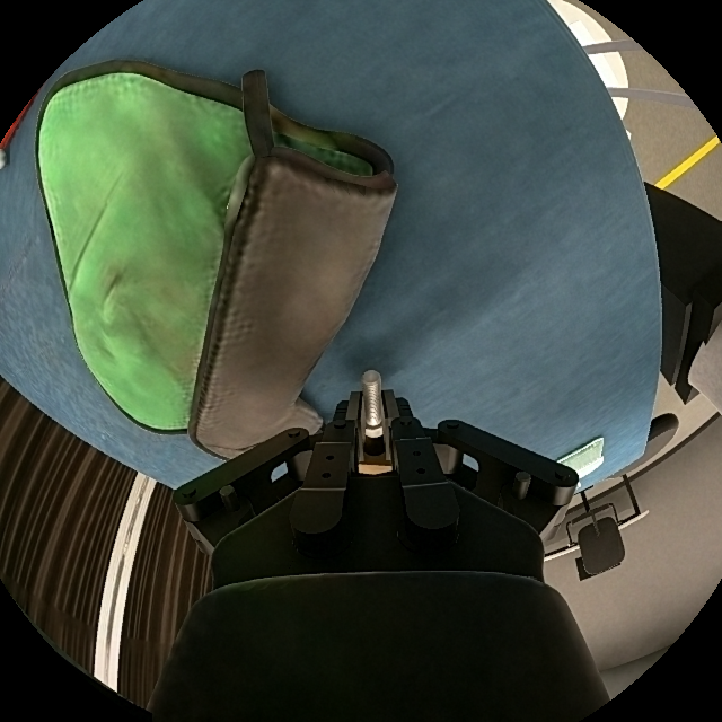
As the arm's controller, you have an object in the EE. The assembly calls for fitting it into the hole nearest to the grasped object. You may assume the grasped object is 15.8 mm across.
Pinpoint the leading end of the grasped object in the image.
[373, 427]

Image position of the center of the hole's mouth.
[375, 443]

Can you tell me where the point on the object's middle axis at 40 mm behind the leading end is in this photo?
[371, 388]

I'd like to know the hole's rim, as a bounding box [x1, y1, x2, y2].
[361, 432, 389, 456]

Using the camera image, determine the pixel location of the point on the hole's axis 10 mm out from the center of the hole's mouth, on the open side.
[372, 435]

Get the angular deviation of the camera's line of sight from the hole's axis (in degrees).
31°

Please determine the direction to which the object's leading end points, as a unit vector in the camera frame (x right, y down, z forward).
[0.06, 0.68, 0.73]

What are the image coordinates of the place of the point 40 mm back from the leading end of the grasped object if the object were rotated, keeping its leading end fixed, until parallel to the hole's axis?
[360, 385]

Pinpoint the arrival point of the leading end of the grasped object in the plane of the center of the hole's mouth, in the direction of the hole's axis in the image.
[374, 428]

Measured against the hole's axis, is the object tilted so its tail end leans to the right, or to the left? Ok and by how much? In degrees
right, 7°

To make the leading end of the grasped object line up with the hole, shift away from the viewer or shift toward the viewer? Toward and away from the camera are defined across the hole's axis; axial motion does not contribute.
toward

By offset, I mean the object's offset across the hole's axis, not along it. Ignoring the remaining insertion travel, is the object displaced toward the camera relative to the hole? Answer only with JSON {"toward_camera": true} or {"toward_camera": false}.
{"toward_camera": false}

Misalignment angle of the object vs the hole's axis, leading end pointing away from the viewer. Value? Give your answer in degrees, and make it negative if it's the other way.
6

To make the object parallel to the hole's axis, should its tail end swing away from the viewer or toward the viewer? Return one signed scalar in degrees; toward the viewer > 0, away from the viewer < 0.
-6

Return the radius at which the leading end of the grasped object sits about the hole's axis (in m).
0.0110 m
